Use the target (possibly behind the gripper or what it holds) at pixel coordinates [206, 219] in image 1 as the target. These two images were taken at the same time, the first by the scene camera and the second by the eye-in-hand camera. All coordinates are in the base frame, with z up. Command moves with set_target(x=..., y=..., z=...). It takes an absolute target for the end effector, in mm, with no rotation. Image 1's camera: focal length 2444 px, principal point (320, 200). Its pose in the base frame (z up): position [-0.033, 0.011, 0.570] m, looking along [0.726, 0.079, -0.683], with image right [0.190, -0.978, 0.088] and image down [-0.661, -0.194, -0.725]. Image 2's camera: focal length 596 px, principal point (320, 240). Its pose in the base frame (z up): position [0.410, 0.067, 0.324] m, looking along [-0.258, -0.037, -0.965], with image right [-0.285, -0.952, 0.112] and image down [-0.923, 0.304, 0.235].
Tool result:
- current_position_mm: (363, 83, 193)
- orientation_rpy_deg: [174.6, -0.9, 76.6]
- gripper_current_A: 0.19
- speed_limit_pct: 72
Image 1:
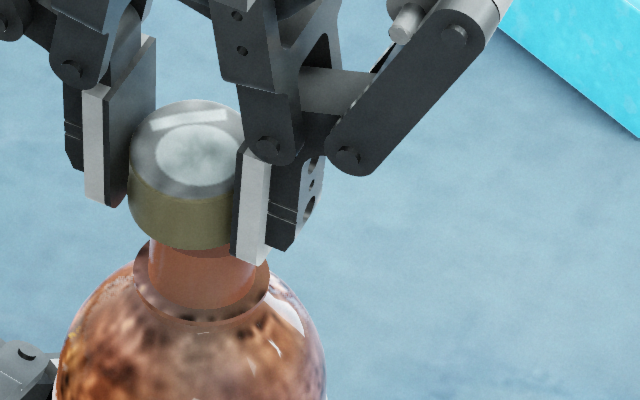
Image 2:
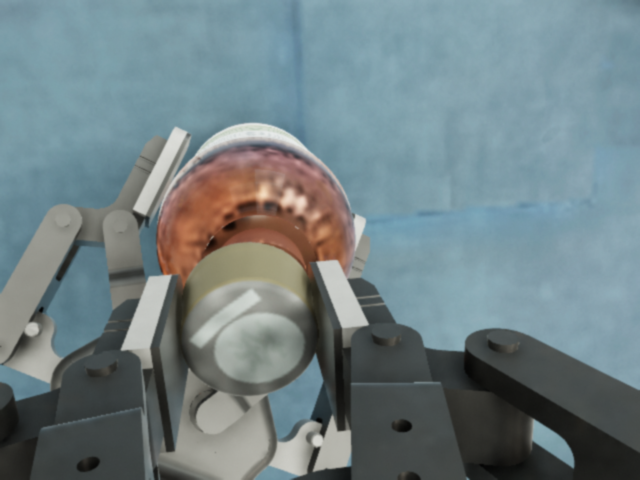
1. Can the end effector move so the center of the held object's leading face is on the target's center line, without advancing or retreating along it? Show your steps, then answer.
Now at (363, 83, 193)
Move by (-1, -3, 0)
x: 363 - 1 = 362
y: 83 - 3 = 80
z: 193 + 0 = 193
Answer: set_target(x=362, y=80, z=193)

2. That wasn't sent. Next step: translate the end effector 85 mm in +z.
set_target(x=363, y=83, z=278)

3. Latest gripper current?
0.19 A
